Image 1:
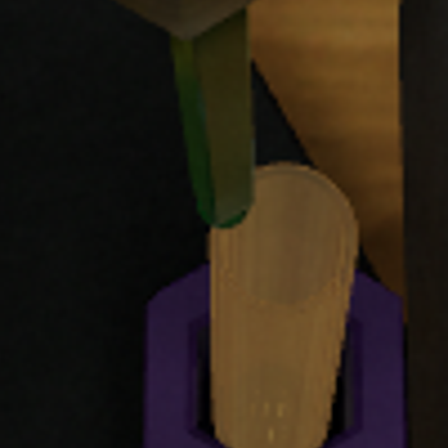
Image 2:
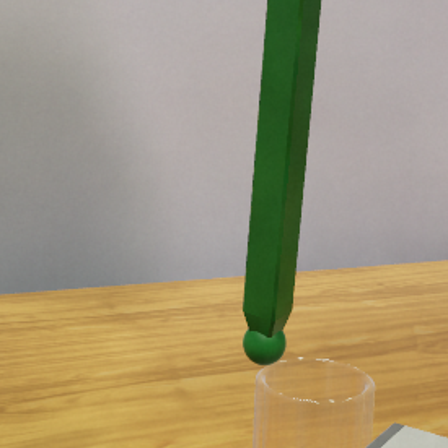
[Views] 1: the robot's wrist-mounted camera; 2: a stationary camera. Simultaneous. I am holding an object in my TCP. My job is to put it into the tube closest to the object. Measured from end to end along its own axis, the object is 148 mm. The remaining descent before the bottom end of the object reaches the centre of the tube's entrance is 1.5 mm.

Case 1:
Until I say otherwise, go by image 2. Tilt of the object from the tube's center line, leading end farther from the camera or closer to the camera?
Farther

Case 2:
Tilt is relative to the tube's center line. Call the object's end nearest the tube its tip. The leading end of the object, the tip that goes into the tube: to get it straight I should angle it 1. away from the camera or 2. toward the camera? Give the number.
2

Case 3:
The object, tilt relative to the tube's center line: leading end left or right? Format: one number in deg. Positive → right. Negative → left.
-3

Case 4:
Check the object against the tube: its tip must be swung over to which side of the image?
Right

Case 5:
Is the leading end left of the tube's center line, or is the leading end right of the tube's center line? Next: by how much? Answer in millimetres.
Left, 6 mm

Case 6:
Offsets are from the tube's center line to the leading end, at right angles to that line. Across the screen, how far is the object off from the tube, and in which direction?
6 mm to the left
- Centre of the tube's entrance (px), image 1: (283, 238)
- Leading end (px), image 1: (224, 204)
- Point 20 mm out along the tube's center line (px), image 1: (288, 173)
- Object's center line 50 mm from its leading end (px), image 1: (214, 96)
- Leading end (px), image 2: (262, 363)
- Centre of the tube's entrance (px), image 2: (315, 378)
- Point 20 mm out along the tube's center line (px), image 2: (324, 191)
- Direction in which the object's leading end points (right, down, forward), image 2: [-0.08, 0.97, 0.21]
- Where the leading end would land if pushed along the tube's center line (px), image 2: (262, 376)
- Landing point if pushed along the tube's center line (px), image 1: (224, 209)
